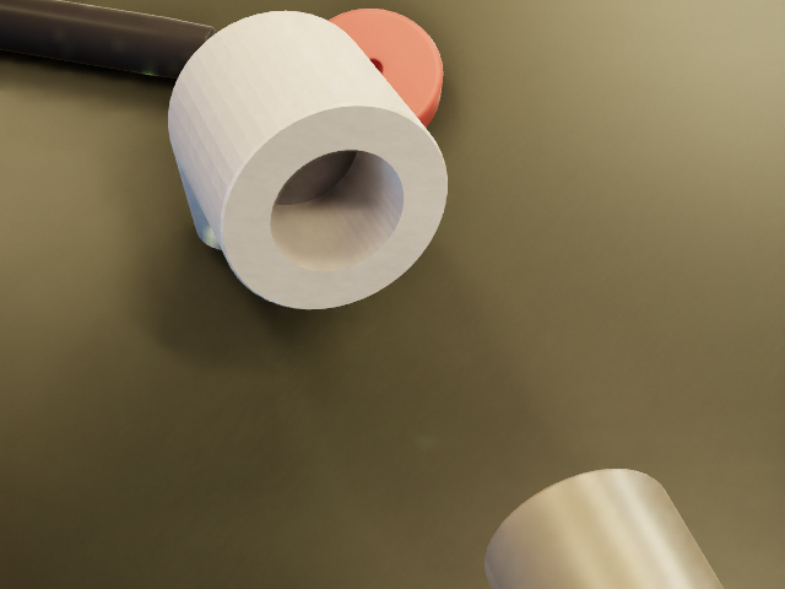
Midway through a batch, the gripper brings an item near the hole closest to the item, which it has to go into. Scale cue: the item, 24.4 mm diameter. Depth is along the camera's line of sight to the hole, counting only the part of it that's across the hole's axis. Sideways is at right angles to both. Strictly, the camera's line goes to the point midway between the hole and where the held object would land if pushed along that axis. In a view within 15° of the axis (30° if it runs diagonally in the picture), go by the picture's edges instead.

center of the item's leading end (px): [576, 536]
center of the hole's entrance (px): [338, 212]
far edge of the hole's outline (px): [368, 257]
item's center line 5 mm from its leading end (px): [593, 568]
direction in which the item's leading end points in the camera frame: [-0.29, -0.63, 0.72]
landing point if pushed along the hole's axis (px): [311, 139]
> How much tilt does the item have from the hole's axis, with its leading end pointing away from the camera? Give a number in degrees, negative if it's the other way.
-1
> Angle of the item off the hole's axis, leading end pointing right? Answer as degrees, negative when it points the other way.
6
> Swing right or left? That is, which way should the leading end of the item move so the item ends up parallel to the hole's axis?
left
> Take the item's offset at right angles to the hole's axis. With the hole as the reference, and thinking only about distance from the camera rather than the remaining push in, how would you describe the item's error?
Closer to the camera than the target
